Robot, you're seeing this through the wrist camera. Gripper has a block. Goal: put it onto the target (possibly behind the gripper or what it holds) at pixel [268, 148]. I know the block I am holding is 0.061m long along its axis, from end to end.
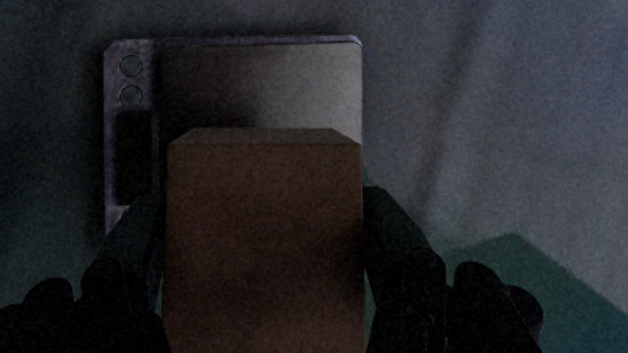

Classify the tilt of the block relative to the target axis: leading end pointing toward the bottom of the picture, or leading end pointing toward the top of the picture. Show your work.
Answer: Leading end at [262, 202]
50 mm back along its center line: [264, 238]
If it were straight, that would be at [305, 260]
The difference has a component of 24.3 px toward the top of the picture
At about 3.15 px/mm, that's 24.3 / 3.15 = 7.7 mm
Its rear end leans asin(7.7 / 50) = 9° that way, so its leading end points toward the bottom of the picture
Answer: Down
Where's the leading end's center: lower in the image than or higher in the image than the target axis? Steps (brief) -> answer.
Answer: Leading end at [262, 202], target at [268, 148]
Gap along the axis ≈ 30.6 mm
Pushed straight on, it lands at [245, 178]
Its miss has a component of 27.5 px toward the bottom of the picture
Scale that way ≈ 2.11 px/mm
Offset = 27.5 / 2.11 = 13.0 mm
Answer: Lower
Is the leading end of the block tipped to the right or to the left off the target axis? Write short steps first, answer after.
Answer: Leading end at [262, 202]
50 mm back along its center line: [264, 238]
If it were straight, that would be at [305, 260]
The difference has a component of 39.2 px to the left
At about 3.05 px/mm, that's 39.2 / 3.05 = 12.9 mm
Its rear end leans asin(12.9 / 50) = 15° that way, so its leading end points to the right
Answer: Right
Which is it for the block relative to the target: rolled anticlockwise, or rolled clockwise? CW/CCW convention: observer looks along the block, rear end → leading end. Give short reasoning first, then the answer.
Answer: Across its leading end, its midline runs from [190, 202] to [334, 201]
Matched to the target, that would run from [190, 205] to [334, 199]
So it's rolled about 2° clockwise
Answer: Clockwise
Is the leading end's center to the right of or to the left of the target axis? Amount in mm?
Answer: Left, 11.2 mm
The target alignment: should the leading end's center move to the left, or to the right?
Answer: Right
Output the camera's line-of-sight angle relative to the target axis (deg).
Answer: 23°
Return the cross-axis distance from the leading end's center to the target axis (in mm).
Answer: 17.2 mm
